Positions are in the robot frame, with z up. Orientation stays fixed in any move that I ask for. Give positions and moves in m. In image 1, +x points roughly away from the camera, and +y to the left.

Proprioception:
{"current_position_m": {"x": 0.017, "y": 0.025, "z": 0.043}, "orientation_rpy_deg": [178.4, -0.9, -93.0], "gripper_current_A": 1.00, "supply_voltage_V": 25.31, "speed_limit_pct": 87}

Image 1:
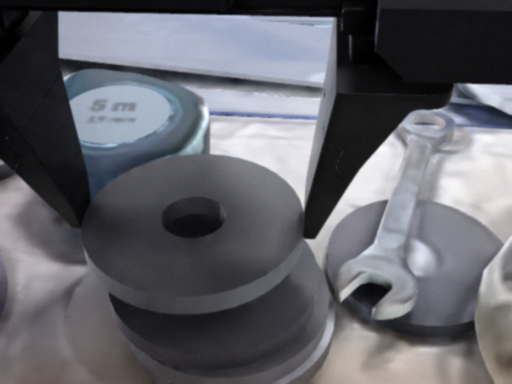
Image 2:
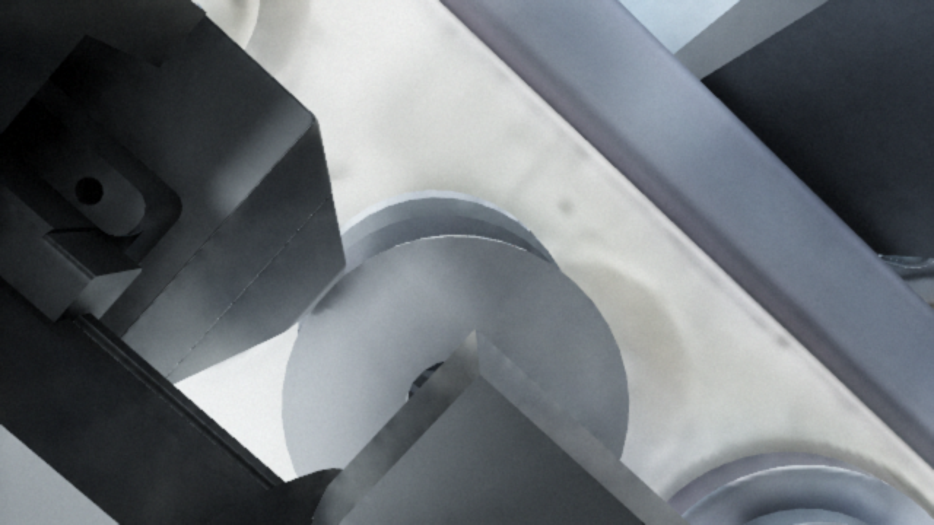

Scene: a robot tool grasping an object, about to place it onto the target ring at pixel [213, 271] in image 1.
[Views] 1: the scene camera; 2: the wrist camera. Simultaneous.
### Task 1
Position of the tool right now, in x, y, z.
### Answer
{"x": 0.017, "y": 0.025, "z": 0.043}
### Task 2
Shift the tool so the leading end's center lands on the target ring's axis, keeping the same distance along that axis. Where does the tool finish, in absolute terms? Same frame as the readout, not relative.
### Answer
{"x": 0.016, "y": 0.019, "z": 0.043}
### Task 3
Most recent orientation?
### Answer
[178.4, -0.9, -93.0]
